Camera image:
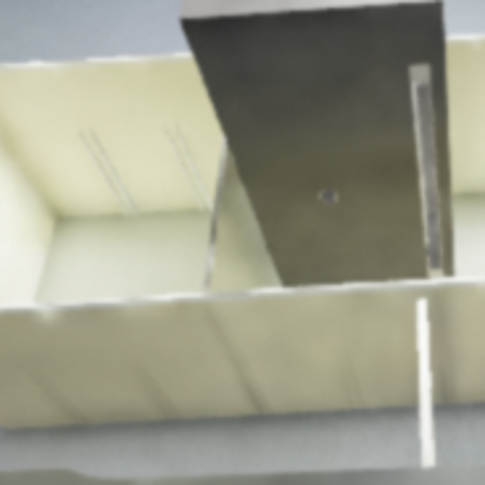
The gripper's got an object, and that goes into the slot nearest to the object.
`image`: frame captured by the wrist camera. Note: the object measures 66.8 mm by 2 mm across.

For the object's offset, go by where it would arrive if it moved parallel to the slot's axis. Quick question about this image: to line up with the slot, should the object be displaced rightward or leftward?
It should be displaced rightward.
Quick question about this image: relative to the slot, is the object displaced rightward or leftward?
It's displaced leftward.
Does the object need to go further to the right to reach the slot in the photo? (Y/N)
Y
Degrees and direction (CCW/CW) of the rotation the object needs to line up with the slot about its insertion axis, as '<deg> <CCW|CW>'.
2.0 CCW
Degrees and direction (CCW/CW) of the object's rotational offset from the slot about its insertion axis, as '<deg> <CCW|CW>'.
2.0 CW
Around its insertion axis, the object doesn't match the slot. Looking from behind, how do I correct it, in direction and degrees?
Counter-clockwise by 2.0°
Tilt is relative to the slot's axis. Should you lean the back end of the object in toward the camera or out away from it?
toward
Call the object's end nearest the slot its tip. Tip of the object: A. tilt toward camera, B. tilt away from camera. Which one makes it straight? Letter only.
B
